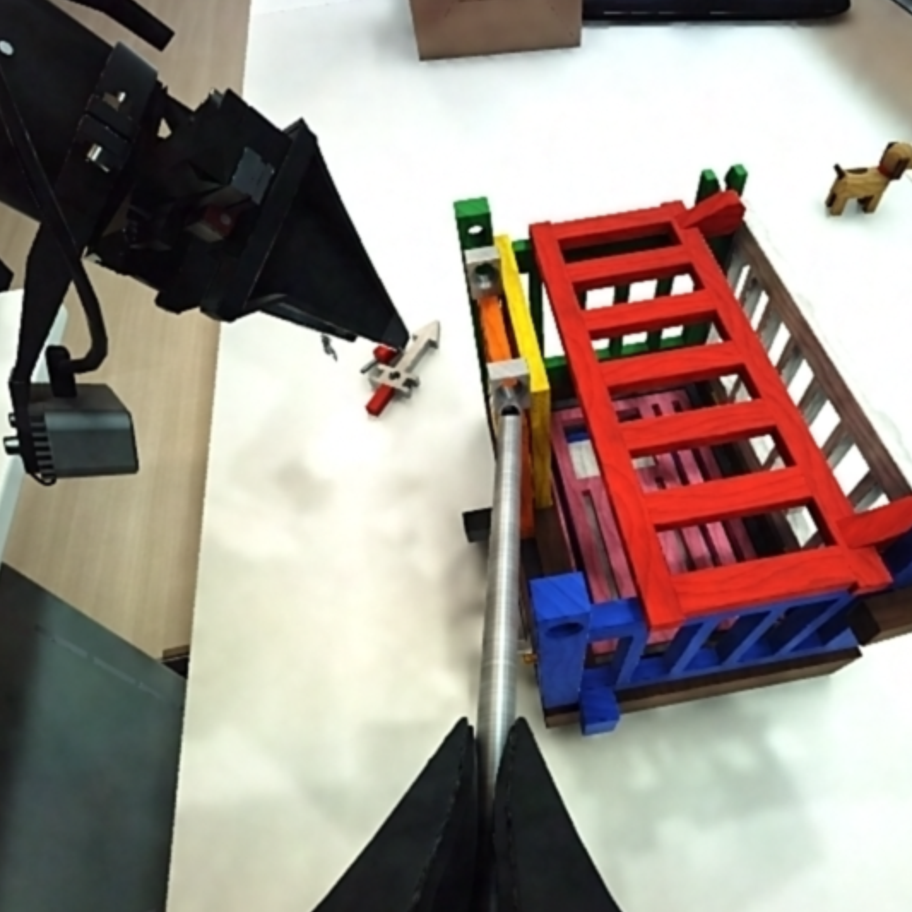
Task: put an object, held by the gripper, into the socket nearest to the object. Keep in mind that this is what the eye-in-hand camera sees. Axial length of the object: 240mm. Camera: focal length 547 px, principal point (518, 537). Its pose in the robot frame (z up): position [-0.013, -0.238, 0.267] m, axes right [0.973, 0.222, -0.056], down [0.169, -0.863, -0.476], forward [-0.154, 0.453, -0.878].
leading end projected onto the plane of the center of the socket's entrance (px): (509, 398)
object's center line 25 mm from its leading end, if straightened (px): (523, 459)
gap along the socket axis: 2.7 mm
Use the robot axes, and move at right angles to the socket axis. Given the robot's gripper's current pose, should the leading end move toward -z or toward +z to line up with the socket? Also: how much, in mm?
3.4 mm +z
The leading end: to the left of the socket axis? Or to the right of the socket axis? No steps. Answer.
left
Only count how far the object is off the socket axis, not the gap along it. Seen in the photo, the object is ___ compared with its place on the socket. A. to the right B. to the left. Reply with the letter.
B
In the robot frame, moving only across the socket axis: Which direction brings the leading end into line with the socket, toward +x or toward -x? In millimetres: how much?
0.6 mm +x
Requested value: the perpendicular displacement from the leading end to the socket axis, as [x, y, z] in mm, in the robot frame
[0.6, 0.3, 3.4]
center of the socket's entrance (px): (511, 391)
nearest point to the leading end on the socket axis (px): (512, 396)
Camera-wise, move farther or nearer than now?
Nearer
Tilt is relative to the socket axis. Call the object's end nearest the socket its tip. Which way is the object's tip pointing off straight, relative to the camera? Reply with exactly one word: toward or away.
away
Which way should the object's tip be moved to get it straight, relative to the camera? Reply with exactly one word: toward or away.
toward
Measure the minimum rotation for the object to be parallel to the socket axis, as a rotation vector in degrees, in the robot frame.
[14, 6, 10]
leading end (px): (511, 403)
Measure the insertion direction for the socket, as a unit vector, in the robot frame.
[-0.38, 0.92, -0.01]
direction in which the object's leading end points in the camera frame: [0.02, -0.72, 0.69]
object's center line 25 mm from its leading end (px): (509, 446)
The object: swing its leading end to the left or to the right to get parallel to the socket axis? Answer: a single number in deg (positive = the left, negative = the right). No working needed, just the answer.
+8
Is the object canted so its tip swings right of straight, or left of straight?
Right
